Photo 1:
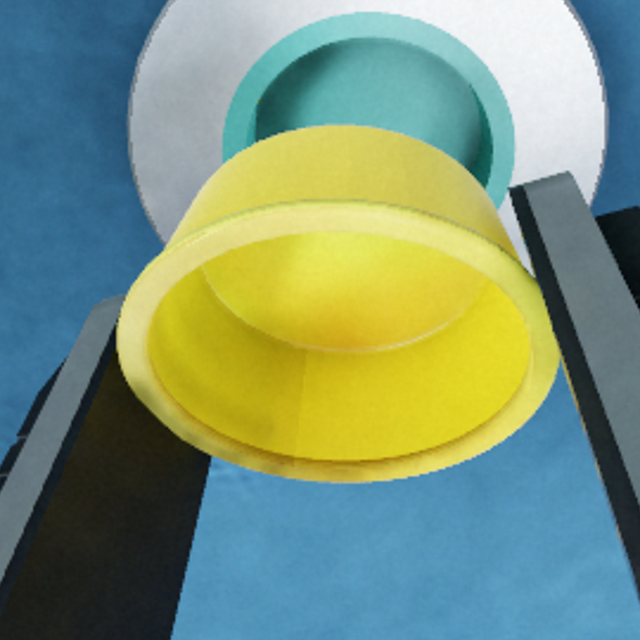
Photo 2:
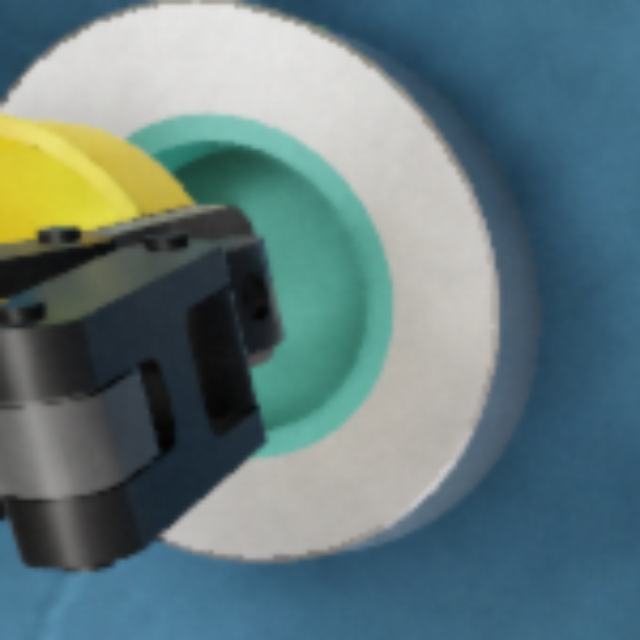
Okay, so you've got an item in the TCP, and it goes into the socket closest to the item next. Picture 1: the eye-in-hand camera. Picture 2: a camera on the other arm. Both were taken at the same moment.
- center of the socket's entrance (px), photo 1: (369, 160)
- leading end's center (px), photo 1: (345, 251)
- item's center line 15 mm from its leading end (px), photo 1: (340, 346)
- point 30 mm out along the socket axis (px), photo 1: (374, 245)
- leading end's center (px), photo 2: (96, 268)
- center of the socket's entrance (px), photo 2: (228, 289)
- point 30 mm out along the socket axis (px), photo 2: (130, 281)
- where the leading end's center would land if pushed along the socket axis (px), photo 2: (204, 278)
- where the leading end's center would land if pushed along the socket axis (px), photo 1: (347, 159)
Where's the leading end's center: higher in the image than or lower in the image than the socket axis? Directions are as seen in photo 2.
higher
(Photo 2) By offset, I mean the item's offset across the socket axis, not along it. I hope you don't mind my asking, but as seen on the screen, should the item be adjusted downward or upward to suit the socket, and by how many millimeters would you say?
Downward, 1.4 mm
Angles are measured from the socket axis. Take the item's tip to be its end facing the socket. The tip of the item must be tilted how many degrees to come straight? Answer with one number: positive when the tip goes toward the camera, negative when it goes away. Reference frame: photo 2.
-5°
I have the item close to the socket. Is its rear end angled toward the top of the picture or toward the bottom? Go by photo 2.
Bottom
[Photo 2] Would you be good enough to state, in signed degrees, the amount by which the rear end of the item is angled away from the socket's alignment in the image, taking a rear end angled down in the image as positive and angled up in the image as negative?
+12°
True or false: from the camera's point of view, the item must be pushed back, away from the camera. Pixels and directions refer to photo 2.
False
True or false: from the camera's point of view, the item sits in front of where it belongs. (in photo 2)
False
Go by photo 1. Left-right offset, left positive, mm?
4.1 mm
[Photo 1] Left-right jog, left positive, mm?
-4.1 mm
